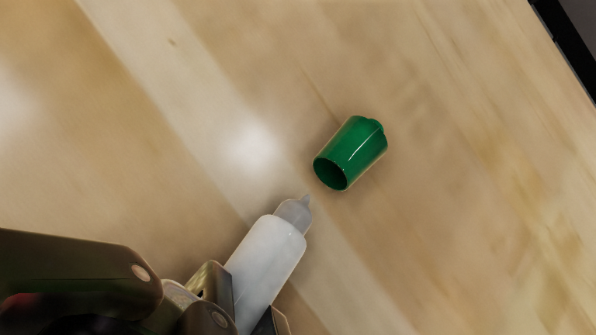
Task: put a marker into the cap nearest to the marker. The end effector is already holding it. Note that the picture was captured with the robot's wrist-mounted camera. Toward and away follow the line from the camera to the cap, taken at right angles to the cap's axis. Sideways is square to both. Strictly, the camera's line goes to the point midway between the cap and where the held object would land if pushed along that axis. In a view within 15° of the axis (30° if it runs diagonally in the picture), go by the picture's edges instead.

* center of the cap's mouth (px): (330, 174)
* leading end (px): (308, 195)
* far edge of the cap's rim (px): (322, 181)
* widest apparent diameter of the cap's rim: 41 px
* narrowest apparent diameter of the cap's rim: 22 px
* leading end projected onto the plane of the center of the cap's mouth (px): (327, 175)
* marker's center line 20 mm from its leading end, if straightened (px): (269, 236)
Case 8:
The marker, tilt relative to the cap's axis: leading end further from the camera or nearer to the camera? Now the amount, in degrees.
nearer, 1.2 degrees
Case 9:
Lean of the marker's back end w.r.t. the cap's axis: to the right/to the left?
right
